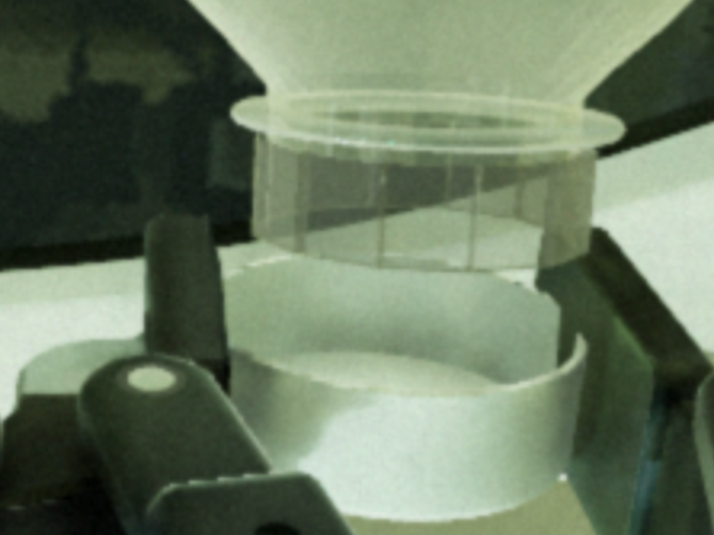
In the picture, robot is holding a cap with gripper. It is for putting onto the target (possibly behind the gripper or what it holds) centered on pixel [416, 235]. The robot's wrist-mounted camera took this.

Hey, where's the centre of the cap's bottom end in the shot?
(390, 314)
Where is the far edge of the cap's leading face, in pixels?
(396, 253)
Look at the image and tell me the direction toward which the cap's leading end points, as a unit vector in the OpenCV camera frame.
[0.04, -0.94, -0.33]
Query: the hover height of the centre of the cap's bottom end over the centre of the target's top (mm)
9 mm
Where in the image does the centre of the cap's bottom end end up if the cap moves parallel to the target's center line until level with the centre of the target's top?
(395, 234)
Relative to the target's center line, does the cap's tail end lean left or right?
left
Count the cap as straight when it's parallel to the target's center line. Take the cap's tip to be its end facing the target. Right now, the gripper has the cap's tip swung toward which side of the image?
Right
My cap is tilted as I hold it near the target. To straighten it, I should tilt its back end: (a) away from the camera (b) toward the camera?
b
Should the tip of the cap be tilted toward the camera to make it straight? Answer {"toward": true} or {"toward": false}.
{"toward": false}
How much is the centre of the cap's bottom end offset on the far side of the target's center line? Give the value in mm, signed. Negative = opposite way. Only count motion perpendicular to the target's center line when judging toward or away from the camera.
0
